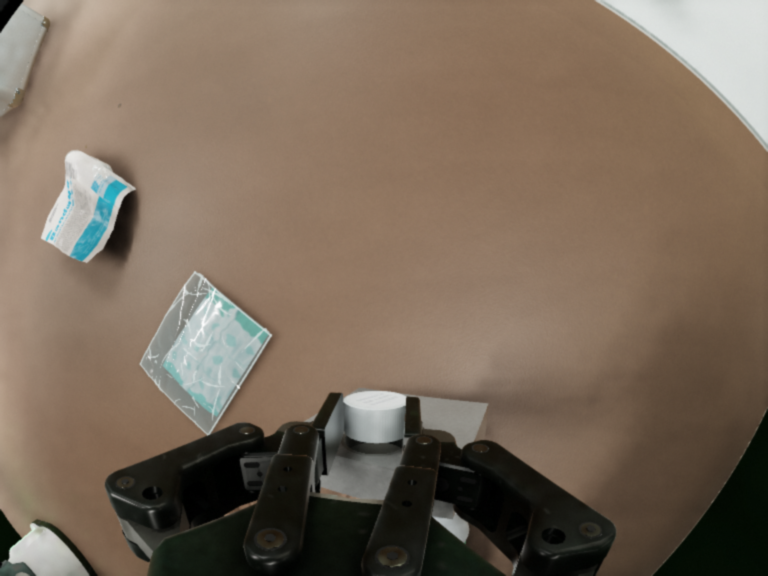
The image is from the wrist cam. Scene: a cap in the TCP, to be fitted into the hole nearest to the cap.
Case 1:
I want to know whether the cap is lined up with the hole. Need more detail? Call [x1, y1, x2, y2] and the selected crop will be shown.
[300, 370, 440, 510]
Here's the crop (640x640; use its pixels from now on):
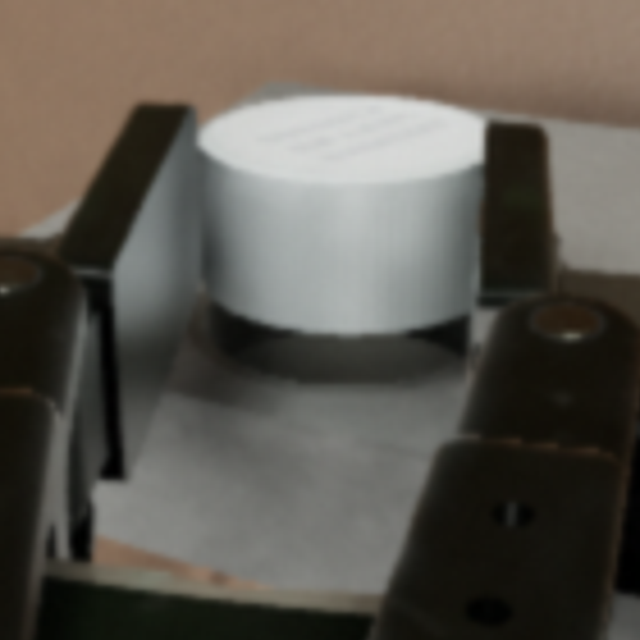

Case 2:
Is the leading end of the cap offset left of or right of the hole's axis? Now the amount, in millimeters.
0.4 mm right

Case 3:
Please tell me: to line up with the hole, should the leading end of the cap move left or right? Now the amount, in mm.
0.4 mm left

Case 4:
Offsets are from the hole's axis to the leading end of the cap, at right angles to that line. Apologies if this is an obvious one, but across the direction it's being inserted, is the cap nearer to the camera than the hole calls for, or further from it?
nearer

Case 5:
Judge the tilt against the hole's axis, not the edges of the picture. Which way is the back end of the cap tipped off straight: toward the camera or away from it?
The back end is tipped away from the camera.

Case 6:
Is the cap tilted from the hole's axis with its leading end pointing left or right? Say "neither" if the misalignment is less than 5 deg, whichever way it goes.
neither

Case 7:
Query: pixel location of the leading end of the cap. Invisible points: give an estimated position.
[350, 277]

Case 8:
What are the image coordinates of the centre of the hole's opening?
[346, 317]

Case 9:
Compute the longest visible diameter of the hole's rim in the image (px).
286

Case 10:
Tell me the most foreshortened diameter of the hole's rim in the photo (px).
126

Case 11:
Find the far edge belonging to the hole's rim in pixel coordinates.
[346, 258]

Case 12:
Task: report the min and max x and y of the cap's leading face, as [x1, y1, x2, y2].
[203, 229, 498, 334]

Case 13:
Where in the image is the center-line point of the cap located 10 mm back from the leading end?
[350, 185]

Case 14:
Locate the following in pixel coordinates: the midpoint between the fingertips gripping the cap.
[353, 205]

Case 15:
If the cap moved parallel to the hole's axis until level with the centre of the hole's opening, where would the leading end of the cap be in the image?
[351, 353]

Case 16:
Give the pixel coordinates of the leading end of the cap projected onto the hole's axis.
[346, 243]
